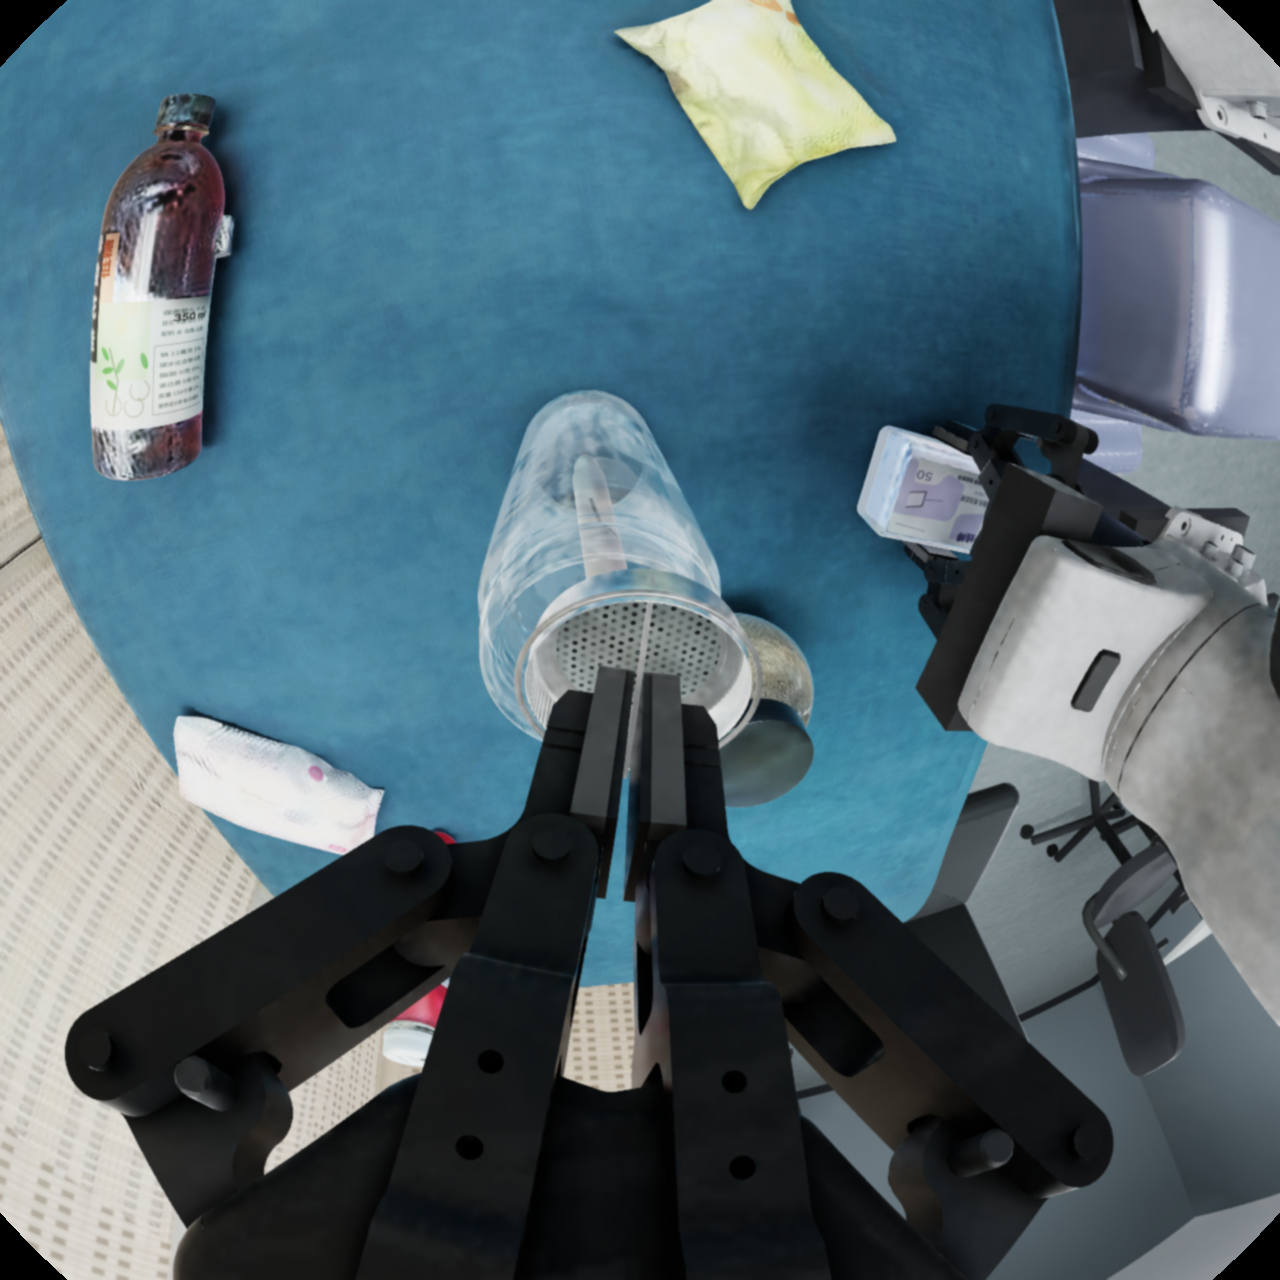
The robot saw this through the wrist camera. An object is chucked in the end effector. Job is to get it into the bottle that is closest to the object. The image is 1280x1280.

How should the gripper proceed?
Tilt the object's back end 6° right and 5° towards the camera, pivoting on its leading end. Move the object 7.7 mm left and 6.1 mm away from the camera. Then push it straight in.
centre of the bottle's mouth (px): [605, 664]
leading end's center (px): [638, 651]
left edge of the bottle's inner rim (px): [493, 679]
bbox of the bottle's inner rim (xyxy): [491, 560, 718, 747]
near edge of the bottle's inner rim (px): [590, 561]
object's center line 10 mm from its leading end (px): [638, 682]
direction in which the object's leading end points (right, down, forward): [-0.01, -0.63, 0.77]
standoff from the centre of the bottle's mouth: 5.1 mm
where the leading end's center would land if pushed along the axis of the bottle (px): [636, 638]
